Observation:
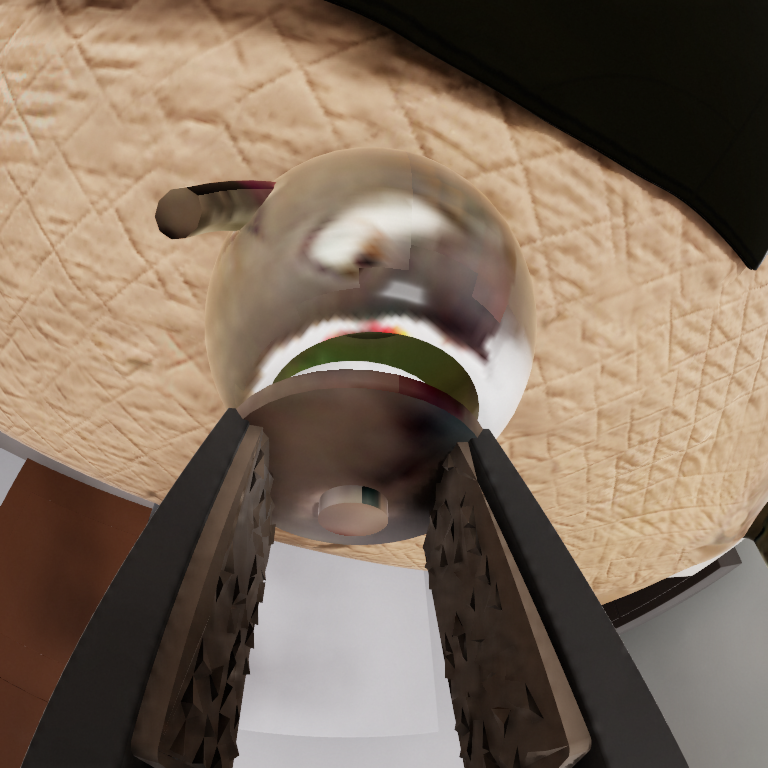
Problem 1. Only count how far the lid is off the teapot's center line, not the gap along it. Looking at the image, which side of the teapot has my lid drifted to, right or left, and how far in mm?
Left, 3.2 mm
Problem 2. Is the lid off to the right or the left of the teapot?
It's off to the left.
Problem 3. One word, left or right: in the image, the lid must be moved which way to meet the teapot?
right
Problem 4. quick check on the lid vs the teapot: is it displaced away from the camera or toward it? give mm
away from the camera, 1.9 mm
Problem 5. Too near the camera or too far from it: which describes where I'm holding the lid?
Too far from it.
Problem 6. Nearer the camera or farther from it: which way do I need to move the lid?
Nearer the camera.
